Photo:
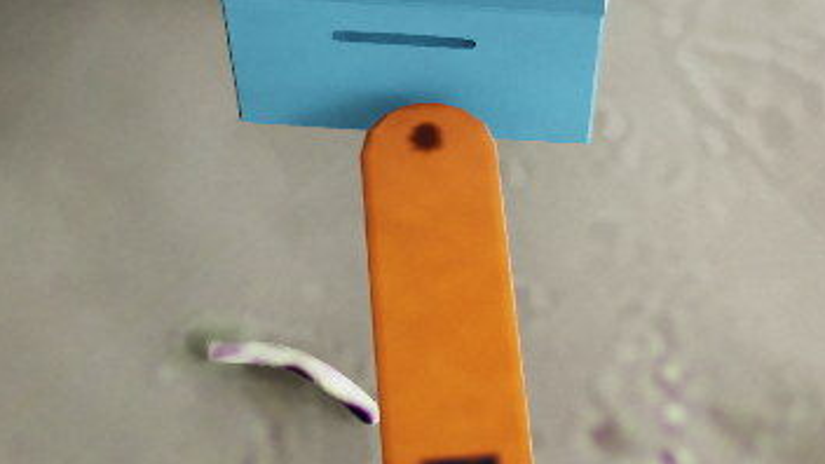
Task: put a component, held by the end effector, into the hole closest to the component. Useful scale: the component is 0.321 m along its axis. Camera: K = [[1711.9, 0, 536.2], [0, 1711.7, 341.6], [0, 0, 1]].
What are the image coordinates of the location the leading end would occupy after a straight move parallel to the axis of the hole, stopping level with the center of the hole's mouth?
(424, 94)

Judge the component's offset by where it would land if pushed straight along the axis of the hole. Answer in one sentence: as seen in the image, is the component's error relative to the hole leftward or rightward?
Its error is rightward.

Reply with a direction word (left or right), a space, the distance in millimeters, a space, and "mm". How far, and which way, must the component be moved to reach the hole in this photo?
left 3 mm

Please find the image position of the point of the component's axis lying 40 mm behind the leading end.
(455, 435)

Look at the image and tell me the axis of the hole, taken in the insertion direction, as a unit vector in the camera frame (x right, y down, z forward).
[0.05, -0.85, 0.53]

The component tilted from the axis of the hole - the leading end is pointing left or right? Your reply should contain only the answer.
left

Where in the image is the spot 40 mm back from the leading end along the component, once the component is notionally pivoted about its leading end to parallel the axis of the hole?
(390, 422)

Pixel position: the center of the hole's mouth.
(402, 39)

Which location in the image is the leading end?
(423, 103)

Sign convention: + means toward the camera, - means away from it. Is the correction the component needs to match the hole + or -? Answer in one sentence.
The correction is +.

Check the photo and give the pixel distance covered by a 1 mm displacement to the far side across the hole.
6.4

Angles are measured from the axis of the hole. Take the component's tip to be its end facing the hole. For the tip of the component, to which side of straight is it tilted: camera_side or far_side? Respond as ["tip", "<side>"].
["tip", "camera_side"]

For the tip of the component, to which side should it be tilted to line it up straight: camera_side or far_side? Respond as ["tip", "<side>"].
["tip", "far_side"]
